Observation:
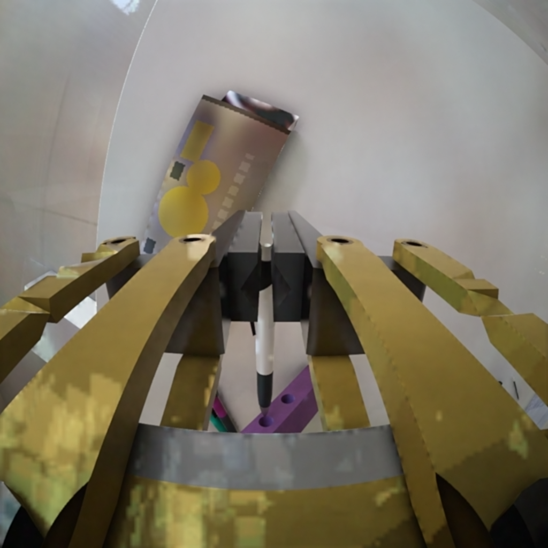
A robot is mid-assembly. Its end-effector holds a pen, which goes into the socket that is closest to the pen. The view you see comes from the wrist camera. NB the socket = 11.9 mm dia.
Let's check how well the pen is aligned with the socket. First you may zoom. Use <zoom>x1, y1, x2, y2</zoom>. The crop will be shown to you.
<zoom>200, 360, 300, 460</zoom>
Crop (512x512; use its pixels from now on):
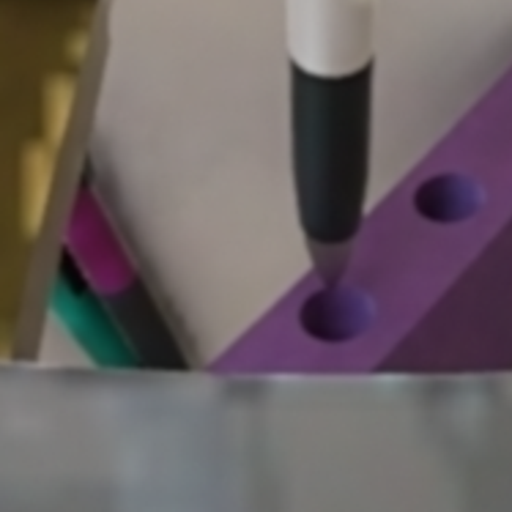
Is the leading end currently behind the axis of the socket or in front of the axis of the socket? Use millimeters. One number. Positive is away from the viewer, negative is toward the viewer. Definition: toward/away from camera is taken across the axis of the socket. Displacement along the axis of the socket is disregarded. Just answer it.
0
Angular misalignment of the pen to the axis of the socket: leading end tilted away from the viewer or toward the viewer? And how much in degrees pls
8 degrees away
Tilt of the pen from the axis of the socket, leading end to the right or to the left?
Left
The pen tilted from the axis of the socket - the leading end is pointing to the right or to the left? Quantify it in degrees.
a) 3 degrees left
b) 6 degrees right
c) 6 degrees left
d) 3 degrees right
c
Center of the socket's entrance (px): [336, 313]
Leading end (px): [330, 285]
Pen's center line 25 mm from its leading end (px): [330, 188]
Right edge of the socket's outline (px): [375, 306]
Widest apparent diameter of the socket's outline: 77 px
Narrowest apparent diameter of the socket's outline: 56 px
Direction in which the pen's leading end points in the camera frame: [-0.03, 0.89, 0.45]
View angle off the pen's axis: 34 degrees
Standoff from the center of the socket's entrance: 7 mm
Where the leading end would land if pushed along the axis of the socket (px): [335, 313]
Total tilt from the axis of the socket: 10 degrees
